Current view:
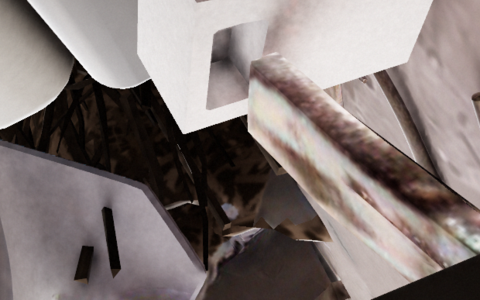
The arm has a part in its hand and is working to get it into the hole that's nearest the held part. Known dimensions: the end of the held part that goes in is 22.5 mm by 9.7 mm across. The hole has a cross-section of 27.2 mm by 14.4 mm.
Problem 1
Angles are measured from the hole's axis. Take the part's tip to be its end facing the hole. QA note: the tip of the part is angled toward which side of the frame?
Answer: Left
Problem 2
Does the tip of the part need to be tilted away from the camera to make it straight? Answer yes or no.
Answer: no
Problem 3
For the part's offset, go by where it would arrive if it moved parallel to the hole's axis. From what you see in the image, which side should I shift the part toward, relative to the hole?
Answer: The left
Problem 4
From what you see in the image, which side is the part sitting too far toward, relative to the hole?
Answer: The right
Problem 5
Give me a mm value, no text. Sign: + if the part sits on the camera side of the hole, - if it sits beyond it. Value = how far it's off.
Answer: -9.4
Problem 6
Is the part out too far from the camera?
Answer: Yes
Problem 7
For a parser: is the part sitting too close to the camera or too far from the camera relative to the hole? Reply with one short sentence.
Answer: It is too far from the camera.
